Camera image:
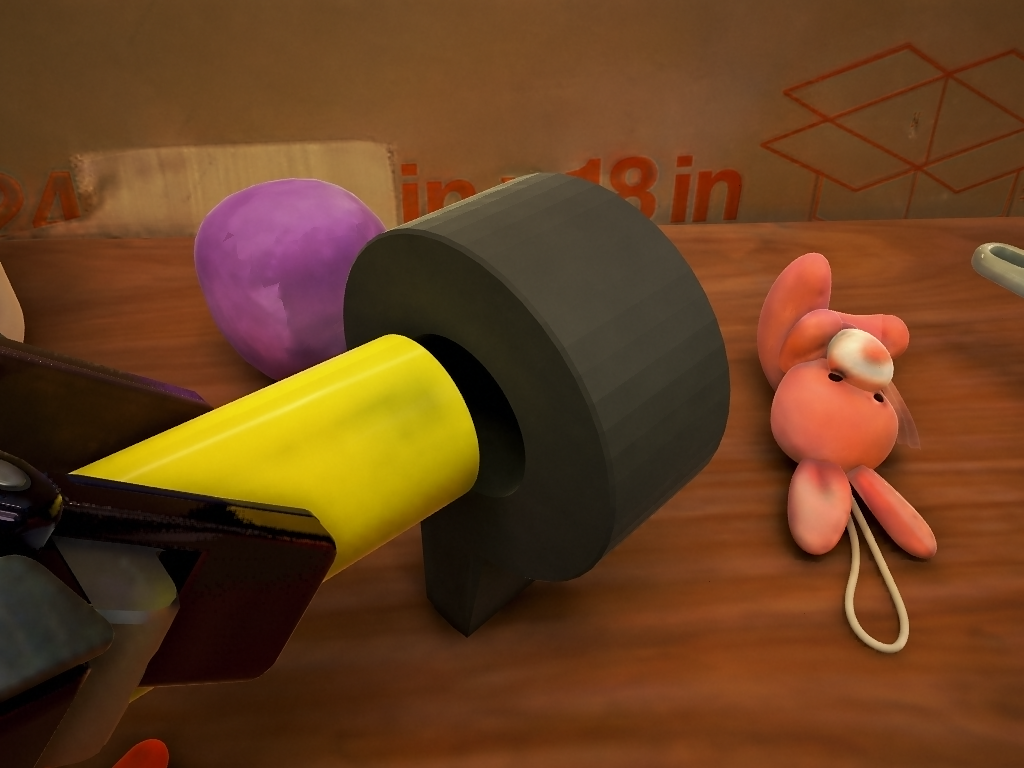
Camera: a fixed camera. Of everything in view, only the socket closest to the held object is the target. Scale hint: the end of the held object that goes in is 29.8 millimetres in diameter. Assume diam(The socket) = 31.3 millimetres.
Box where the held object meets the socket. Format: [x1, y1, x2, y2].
[200, 110, 650, 560]
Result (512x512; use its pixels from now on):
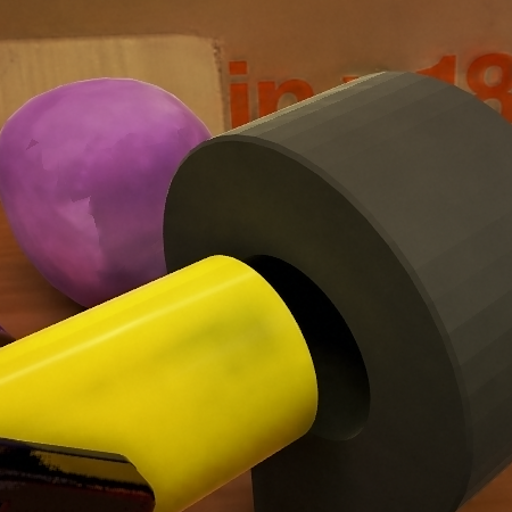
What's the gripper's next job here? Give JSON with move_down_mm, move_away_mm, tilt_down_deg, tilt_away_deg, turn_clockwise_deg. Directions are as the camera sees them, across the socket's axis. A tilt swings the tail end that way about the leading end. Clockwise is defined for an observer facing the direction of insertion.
{"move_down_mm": 3.6, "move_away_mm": -1.4, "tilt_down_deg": 3, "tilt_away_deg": 0, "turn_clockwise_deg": 0}
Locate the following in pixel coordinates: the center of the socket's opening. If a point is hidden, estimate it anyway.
[295, 350]
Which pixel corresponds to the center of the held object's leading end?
[252, 348]
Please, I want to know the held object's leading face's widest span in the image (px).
201 px
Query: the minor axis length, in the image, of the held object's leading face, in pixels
96 px
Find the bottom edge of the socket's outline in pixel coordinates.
[349, 439]
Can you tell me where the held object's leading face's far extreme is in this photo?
[216, 371]
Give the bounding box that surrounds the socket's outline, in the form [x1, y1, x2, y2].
[228, 254, 370, 440]
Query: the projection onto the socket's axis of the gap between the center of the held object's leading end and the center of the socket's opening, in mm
5 mm
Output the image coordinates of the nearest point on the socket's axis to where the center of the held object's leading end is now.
[269, 366]
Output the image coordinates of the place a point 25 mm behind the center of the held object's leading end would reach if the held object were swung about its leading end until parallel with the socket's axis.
[107, 435]
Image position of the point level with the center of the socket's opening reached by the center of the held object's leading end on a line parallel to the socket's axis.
[278, 332]
